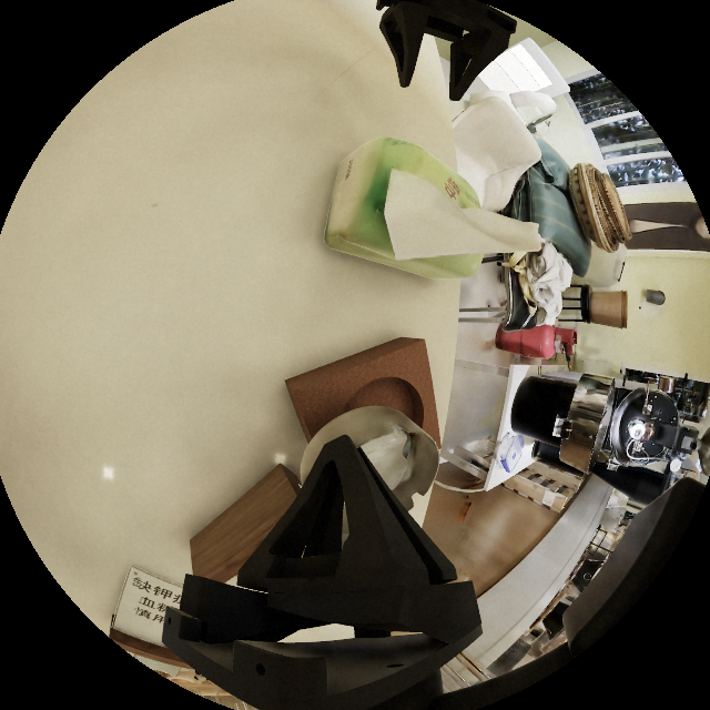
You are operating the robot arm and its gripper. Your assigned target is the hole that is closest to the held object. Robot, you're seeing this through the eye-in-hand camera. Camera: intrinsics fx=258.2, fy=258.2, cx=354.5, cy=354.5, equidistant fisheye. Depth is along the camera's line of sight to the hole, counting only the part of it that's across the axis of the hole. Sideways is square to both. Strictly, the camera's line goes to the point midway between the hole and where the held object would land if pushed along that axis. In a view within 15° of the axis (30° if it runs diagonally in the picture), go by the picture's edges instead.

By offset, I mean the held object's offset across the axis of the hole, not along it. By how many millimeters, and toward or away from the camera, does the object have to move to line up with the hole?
20.6 mm away from the camera.

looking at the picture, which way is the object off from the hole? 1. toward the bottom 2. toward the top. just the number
1

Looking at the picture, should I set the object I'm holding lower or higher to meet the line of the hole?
higher

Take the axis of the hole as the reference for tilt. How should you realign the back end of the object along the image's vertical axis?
Tilt it up

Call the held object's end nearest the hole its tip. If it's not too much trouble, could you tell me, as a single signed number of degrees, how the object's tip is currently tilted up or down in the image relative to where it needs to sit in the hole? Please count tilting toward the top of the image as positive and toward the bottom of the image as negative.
+9°
